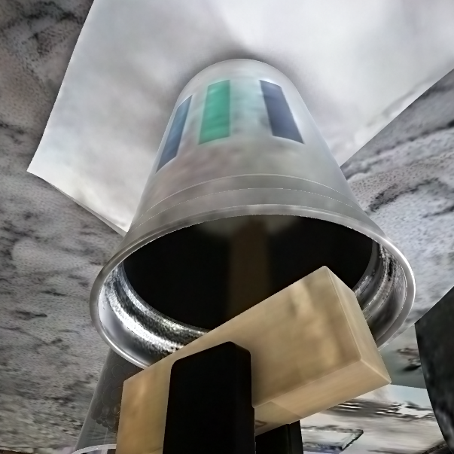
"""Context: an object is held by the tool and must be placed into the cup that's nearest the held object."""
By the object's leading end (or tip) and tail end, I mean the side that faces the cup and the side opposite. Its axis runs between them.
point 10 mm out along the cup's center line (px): (249, 352)

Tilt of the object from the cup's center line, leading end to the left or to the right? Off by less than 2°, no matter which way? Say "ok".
left

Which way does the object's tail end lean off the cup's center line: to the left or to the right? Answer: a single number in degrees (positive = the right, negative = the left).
5
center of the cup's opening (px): (247, 322)
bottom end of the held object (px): (226, 340)
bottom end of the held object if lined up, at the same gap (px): (248, 349)
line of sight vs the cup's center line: 58°

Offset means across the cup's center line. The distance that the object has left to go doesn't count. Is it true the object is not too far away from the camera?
Yes

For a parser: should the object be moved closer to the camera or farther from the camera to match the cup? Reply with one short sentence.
It should be moved farther from the camera.
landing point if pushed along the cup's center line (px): (226, 313)

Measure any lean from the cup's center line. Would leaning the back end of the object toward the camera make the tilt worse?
Yes

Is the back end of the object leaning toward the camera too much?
Yes

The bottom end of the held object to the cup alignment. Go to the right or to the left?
right
